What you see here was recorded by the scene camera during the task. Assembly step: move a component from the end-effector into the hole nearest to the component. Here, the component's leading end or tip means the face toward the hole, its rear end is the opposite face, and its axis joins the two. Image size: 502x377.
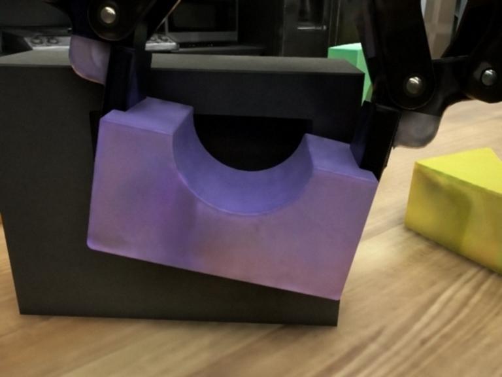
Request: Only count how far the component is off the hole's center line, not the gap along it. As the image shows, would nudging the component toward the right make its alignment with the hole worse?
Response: Yes

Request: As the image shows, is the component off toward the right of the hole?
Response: Yes

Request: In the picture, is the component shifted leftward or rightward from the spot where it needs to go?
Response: It's shifted rightward.

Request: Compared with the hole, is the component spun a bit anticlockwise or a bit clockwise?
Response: clockwise

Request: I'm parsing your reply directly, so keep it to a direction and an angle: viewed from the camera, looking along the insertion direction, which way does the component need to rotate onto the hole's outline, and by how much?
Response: counterclockwise 11°
